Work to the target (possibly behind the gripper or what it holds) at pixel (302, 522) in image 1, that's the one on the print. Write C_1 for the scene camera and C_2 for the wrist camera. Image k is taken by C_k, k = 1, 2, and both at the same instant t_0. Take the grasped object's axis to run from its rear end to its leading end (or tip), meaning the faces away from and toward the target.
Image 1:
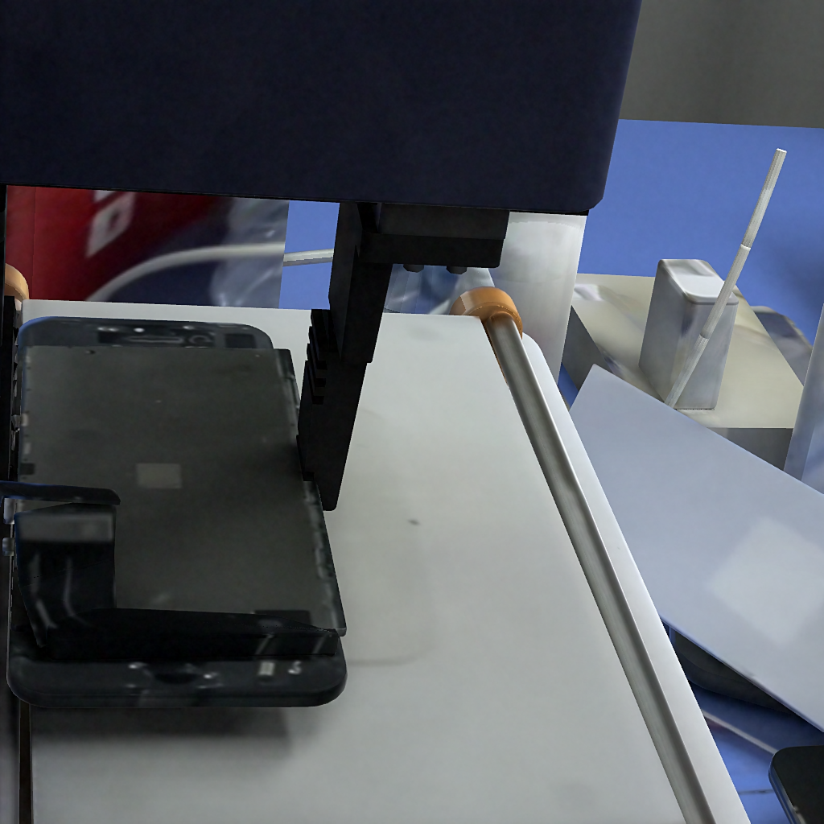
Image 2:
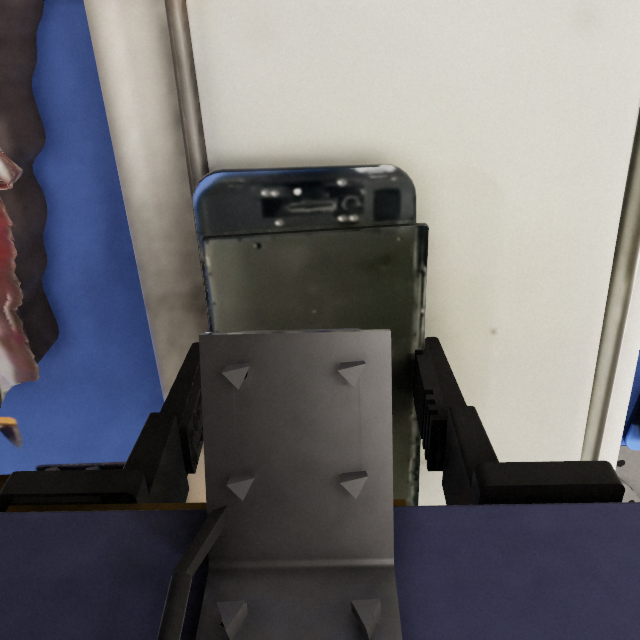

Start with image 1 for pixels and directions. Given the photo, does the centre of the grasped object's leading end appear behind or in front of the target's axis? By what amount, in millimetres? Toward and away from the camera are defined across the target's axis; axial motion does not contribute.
in front, 12.2 mm

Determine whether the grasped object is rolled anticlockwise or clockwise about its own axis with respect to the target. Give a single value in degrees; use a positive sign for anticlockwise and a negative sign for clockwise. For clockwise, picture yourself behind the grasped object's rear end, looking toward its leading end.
-1

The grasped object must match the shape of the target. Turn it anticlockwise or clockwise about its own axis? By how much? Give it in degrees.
anticlockwise, 1 degree

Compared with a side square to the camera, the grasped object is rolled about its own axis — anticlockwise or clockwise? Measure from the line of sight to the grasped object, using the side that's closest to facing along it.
anticlockwise

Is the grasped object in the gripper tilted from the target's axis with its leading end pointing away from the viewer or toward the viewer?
away

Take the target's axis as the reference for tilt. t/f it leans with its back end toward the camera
true
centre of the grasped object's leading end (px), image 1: (160, 496)
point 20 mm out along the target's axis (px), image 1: (311, 439)
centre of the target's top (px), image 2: (415, 338)
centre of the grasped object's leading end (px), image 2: (316, 384)
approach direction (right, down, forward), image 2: [0.01, -0.45, 0.89]
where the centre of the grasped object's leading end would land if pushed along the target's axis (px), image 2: (317, 365)
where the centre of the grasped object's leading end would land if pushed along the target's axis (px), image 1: (157, 543)

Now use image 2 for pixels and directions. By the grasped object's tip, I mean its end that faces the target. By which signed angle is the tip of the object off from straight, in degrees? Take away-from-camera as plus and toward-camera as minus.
-2°

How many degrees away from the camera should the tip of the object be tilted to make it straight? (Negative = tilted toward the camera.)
2°
